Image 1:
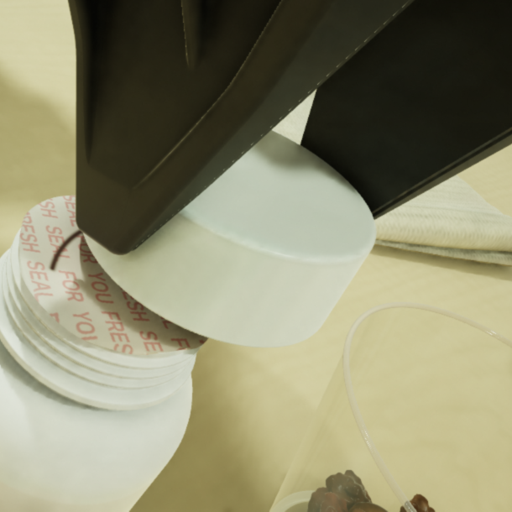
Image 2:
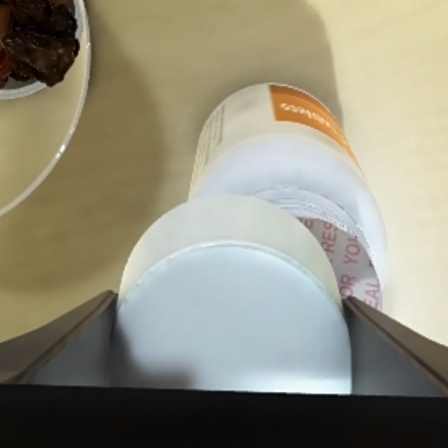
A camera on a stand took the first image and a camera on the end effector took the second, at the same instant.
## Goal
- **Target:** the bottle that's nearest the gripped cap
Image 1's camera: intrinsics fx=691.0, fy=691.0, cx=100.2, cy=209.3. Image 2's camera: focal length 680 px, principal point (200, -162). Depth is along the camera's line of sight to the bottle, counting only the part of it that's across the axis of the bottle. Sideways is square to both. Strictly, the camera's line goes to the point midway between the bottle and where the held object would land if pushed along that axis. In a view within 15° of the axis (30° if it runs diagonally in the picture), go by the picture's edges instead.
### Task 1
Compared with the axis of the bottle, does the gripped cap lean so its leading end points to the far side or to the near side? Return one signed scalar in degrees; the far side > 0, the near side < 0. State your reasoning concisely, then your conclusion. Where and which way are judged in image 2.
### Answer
If it were straight, the gripped cap would be seen about 28° from end-on
It's seen about 33° from end-on
Its back end leans 33 - 28 = 5° to the far side, so its leading end points to the near side
Answer: -5
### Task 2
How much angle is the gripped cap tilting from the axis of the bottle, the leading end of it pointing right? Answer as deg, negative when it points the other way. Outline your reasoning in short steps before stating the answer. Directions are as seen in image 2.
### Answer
Leading end at (228, 304)
10 mm back along its center line: (229, 339)
If it were straight, that would be at (228, 334)
The difference has a component of 1.1 px right
At about 5.34 px/mm, that's 1.1 / 5.34 = 0.2 mm
Its back end leans asin(0.2 / 10) = 1° that way, so its leading end points left
Answer: -1
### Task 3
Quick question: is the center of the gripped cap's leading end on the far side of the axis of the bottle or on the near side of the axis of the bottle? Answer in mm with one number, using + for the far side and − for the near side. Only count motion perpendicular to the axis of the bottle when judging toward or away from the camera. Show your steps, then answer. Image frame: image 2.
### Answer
Image 2: leading end at (228, 304), bottle at (291, 303)
Image 1: leading end at (204, 251), bottle at (124, 267)
Let g be the gap along the axis, d the offset away from image 2's camera, and s the offset to the right in image 2
s ≈ -12.7 mm
In image 2 it looks -1.0 mm out along the axis: 0.47 g + 0.88 d + 0.07 s = -1.0
In image 1 it looks 9.2 mm out along the axis: 0.79 g + 0.39 d - 0.47 s = 9.2
Solving: g = 5.6 mm, d = -3.1 mm
Answer: -3.1
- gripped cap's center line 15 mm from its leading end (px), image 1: (241, 179)
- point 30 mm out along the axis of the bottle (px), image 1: (207, 121)
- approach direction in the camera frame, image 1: [-0.37, 0.74, 0.56]
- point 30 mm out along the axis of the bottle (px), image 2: (305, 406)
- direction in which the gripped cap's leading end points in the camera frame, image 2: [0.03, 0.02, 1.00]
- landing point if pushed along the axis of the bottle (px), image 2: (229, 289)
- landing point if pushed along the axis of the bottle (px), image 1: (190, 274)
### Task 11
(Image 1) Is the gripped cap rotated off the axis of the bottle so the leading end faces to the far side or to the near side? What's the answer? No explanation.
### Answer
near side
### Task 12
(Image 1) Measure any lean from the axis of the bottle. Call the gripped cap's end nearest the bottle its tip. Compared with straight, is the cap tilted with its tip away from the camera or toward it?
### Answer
It's tilted with its tip toward the camera.
